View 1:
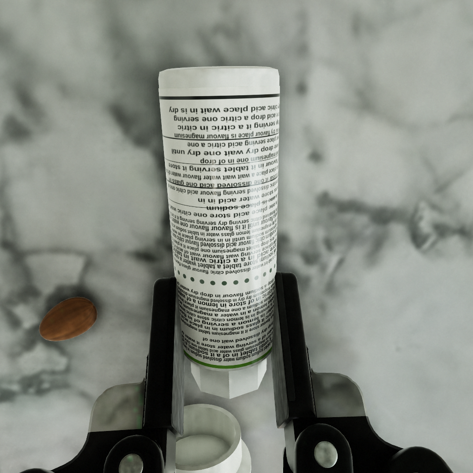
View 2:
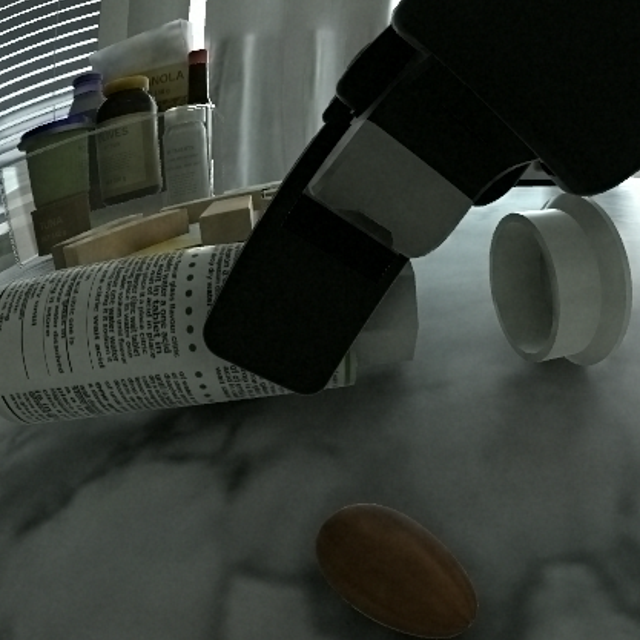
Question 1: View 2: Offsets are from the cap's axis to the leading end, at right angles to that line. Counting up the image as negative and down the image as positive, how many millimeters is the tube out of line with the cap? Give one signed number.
-1.1 mm
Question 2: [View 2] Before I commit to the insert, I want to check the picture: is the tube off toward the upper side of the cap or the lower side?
It's off toward the upper side in the picture.
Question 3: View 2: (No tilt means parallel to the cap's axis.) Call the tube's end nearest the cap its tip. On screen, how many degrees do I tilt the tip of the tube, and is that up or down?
6°, up
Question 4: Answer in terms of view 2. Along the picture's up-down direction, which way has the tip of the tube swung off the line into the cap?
Downward
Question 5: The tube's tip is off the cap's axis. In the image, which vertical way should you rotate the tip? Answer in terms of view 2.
Up
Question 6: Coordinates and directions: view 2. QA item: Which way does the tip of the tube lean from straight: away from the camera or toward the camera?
The tip leans 3° away from the camera.
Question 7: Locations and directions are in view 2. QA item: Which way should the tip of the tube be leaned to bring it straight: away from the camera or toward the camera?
The tip should be leaned 3° toward the camera.
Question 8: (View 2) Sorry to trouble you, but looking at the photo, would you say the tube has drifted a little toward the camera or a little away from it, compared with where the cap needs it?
away
